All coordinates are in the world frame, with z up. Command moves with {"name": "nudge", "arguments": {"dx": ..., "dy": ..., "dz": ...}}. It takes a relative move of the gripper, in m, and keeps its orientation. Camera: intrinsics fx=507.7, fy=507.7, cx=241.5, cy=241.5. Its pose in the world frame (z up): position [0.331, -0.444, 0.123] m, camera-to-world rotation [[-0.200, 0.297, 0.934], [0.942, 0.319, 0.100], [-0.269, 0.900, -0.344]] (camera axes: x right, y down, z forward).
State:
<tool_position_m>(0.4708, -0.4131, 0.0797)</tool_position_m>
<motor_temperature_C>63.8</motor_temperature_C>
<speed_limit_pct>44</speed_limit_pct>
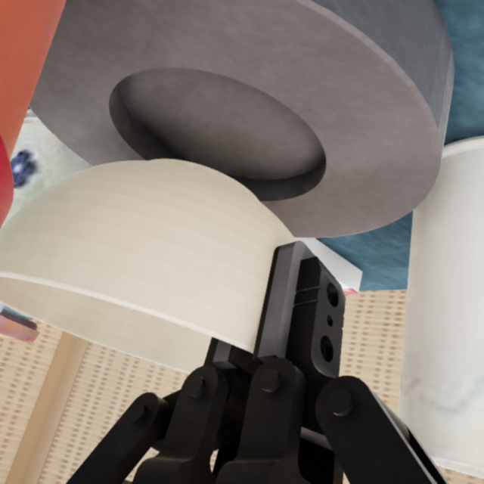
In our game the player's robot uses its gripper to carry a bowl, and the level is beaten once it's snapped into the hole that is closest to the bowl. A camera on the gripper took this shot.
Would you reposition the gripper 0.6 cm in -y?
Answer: {"name": "nudge", "arguments": {"dx": 0.0000, "dy": -0.0060, "dz": 0.0000}}
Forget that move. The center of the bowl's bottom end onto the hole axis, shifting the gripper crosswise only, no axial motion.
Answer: {"name": "nudge", "arguments": {"dx": -0.0169, "dy": 0.0000, "dz": 0.0000}}
